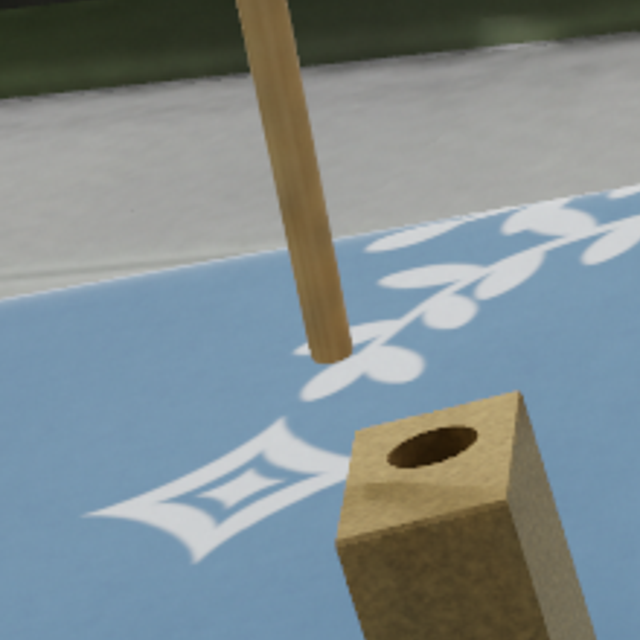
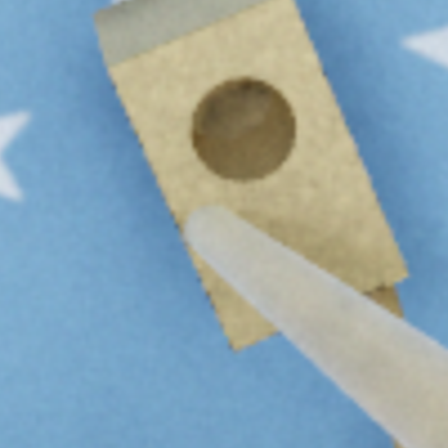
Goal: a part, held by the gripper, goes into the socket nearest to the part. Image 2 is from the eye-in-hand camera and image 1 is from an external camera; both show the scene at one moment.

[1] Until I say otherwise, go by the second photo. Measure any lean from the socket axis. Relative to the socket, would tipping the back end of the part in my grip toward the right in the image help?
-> No
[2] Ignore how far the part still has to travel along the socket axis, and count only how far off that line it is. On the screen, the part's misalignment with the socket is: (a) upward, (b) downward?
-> (b) downward
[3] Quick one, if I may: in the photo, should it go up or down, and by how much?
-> Up, 6 mm
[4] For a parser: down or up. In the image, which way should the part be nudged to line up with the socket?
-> up
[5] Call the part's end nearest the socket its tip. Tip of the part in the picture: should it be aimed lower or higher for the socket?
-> higher
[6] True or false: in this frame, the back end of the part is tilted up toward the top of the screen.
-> True
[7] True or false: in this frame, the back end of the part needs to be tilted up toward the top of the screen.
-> False
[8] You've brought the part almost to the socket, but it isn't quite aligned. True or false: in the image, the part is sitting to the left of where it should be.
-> True
